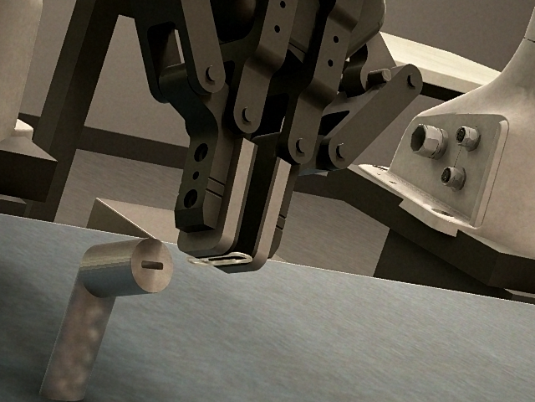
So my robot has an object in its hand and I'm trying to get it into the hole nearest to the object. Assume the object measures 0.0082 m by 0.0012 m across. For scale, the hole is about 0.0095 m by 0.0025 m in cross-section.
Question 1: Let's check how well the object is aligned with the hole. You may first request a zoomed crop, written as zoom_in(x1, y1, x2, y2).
zoom_in(100, 170, 280, 350)
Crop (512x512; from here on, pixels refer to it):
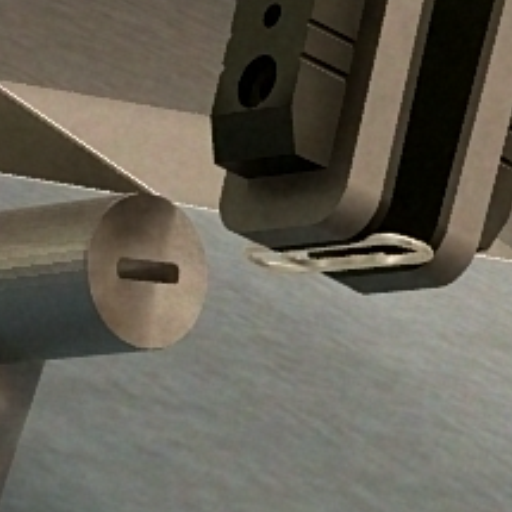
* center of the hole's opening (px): [148, 271]
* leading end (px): [253, 261]
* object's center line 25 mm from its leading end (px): [398, 246]
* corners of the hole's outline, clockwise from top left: [117, 256], [179, 263], [179, 285], [116, 278]
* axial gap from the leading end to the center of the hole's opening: 12 mm
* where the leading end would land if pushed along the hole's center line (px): [187, 268]
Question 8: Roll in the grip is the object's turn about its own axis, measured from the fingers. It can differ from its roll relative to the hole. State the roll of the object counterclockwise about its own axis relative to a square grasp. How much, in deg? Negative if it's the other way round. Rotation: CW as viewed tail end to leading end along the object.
1
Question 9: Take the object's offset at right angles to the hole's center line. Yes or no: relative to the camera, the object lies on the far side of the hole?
Yes
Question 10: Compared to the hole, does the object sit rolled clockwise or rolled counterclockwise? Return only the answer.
clockwise
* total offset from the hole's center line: 6 mm
